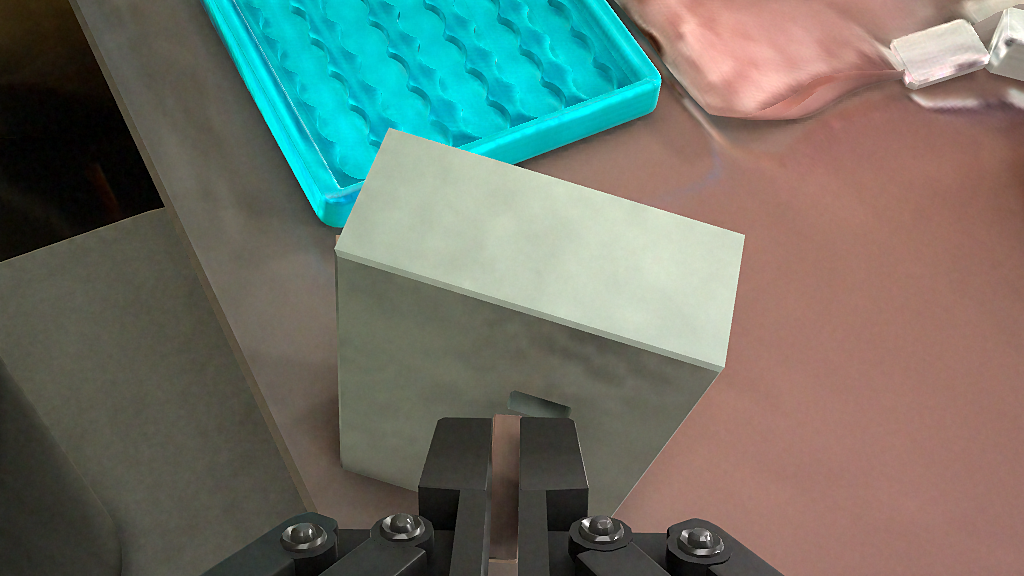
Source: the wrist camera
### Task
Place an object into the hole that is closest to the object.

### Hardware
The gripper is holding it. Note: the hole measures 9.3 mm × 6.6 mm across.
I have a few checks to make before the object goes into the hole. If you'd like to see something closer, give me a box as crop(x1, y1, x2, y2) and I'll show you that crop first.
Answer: crop(350, 286, 640, 576)
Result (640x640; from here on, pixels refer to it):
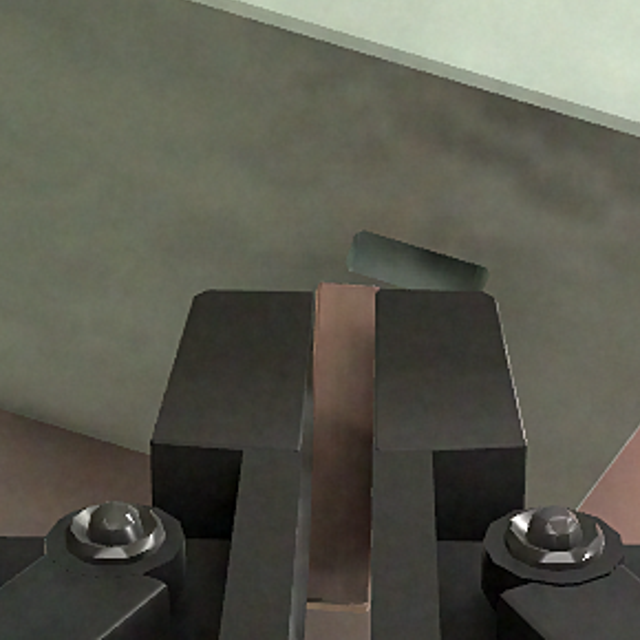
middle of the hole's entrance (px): (416, 269)
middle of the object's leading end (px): (348, 288)
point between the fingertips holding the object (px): (345, 381)
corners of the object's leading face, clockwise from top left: (318, 280), (381, 285), (378, 296), (316, 290)
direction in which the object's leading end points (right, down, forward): [0.04, -0.81, 0.58]
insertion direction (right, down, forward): [0.25, -0.81, 0.54]
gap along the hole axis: 2.5 mm
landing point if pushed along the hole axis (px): (358, 254)
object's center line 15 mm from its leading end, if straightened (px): (287, 499)
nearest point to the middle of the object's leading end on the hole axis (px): (407, 302)
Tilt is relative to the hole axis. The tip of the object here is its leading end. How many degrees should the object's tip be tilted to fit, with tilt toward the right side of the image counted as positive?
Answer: 12.3°
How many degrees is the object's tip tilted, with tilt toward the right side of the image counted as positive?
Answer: -12.3°
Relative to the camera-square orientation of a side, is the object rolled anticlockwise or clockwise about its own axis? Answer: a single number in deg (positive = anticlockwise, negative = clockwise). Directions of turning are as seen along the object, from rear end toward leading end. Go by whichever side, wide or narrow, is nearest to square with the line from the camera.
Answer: -5.3
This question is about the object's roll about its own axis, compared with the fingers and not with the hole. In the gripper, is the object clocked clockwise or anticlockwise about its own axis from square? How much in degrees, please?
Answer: 5.1° clockwise
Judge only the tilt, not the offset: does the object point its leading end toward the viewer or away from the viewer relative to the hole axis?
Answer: away
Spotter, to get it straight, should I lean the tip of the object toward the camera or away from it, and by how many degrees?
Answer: Toward the camera, 3.3°
